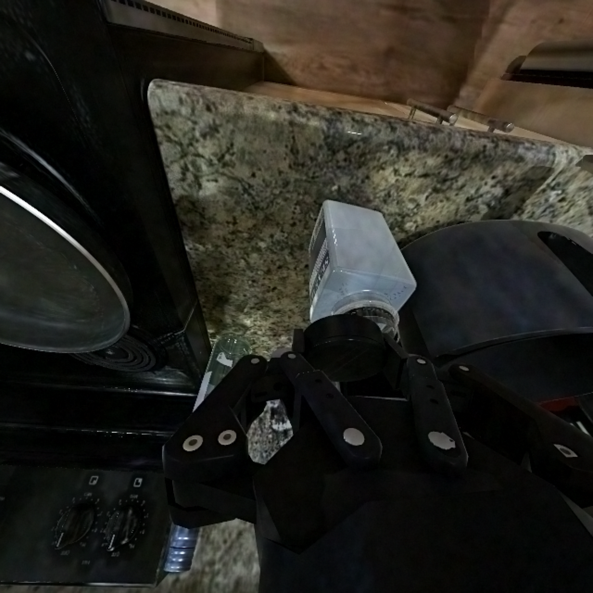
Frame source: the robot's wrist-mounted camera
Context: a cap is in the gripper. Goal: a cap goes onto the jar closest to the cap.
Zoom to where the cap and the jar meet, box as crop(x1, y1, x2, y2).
crop(190, 210, 410, 430)
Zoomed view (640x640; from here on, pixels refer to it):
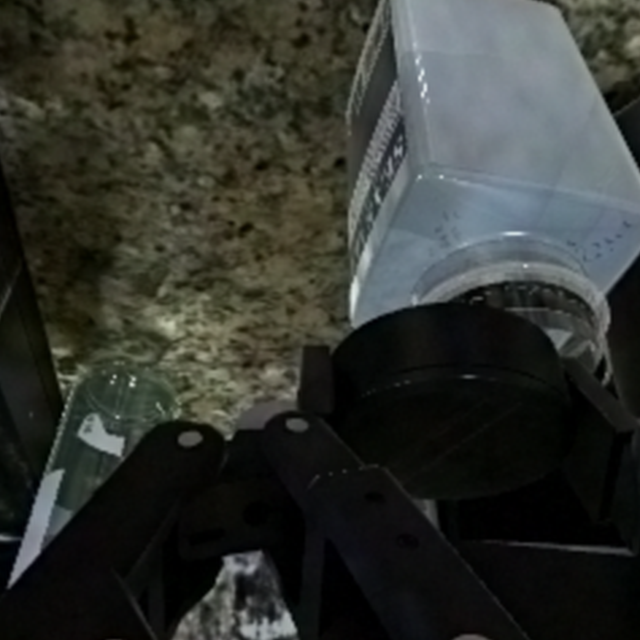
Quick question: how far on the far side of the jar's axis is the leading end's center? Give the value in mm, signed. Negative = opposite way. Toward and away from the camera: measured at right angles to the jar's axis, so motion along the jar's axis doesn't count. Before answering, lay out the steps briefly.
Leading end at (440, 374), jar at (515, 380)
Gap along the axis ≈ 8.7 mm
Pushed straight on, it lands at (436, 345)
Its miss has a component of 45.7 px to the near side
Scale that way ≈ 2.24 px/mm
Offset = 45.7 / 2.24 = 20.4 mm
Final answer: -20.4
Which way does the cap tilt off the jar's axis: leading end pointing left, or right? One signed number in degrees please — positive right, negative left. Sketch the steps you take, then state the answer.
Leading end at (440, 374)
10 mm back along its center line: (444, 411)
If it were straight, that would be at (444, 411)
The difference has a component of 0.3 px left
At about 4.41 px/mm, that's 0.3 / 4.41 = 0.1 mm
Its back end leans asin(0.1 / 10) = 1° that way, so its leading end points right
Final answer: 1
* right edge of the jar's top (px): (613, 368)
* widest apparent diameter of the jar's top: 191 px
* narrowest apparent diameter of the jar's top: 102 px
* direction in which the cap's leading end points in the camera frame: [0.03, -0.71, 0.70]
